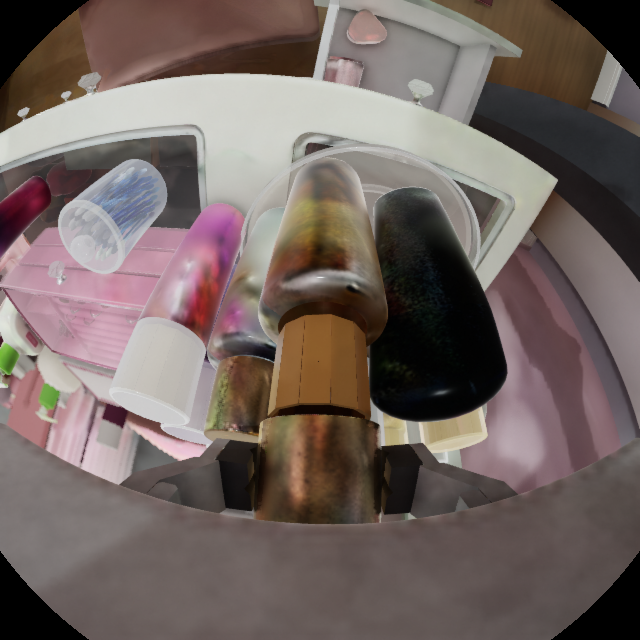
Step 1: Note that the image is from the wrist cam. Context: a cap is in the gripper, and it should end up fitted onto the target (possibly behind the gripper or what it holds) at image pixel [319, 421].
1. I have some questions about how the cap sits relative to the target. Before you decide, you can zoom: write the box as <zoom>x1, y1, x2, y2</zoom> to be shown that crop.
<zoom>190, 350, 390, 550</zoom>
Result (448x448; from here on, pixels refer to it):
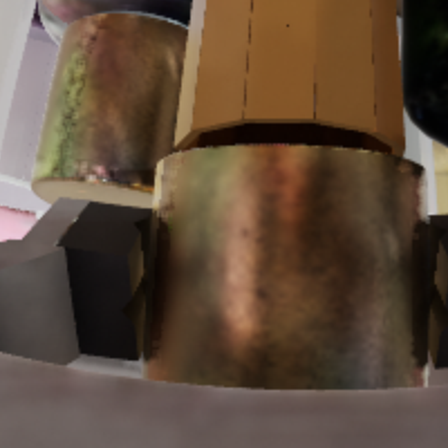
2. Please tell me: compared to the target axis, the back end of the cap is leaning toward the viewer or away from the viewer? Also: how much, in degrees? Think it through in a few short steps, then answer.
If it were straight, the cap would be seen about 74° from end-on
It's seen about 78° from end-on
Its back end leans 78 - 74 = 4° away from the viewer, so its leading end points toward the viewer
Answer: away, 4°
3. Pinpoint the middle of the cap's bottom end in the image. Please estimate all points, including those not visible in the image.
x=292, y=177
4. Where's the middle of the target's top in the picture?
x=290, y=160
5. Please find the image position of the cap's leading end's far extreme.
x=291, y=198
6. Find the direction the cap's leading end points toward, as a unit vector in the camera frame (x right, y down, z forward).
[0.03, -0.82, 0.57]
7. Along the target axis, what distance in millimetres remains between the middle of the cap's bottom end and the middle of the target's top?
2.1 mm
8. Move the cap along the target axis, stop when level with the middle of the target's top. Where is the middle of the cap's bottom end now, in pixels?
x=292, y=163
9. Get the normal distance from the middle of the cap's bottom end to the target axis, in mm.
1.5 mm
